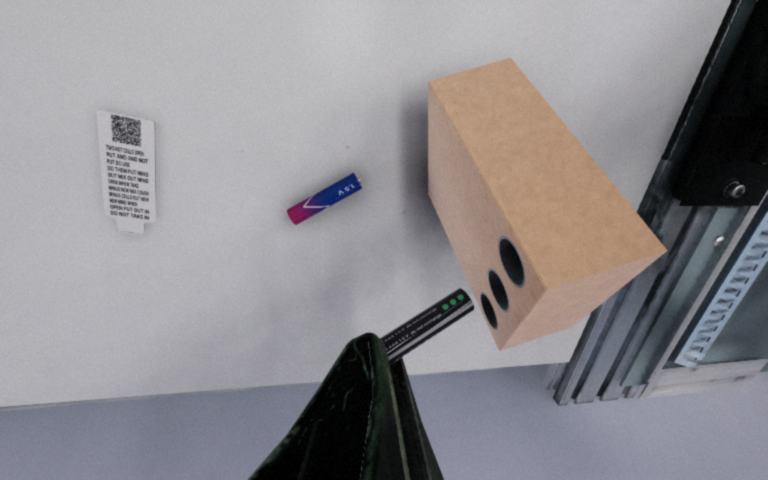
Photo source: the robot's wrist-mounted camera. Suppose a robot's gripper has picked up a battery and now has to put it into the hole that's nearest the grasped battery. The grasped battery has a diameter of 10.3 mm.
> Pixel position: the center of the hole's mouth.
x=498, y=290
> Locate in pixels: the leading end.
x=466, y=298
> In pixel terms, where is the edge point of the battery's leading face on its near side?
x=470, y=296
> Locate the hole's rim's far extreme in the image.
x=492, y=292
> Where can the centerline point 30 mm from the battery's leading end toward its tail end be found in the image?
x=402, y=339
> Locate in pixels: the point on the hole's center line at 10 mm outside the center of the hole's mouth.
x=474, y=297
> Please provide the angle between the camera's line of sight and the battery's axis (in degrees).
73°
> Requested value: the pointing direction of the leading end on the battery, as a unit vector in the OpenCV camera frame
[0.85, -0.49, 0.18]
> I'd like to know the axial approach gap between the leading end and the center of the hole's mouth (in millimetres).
12.8 mm
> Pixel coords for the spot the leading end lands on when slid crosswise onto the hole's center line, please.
x=467, y=300
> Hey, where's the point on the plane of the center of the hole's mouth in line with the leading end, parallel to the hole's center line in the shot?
x=497, y=288
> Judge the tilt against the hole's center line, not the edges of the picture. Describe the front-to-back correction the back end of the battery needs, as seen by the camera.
Leaning away from the camera
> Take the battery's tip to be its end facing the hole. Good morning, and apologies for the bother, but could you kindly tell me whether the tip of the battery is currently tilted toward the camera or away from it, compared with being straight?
Away
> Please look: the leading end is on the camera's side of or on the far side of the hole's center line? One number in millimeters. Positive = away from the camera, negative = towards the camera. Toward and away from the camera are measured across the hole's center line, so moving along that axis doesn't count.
0.1
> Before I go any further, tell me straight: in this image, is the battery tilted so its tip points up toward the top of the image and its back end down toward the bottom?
Yes
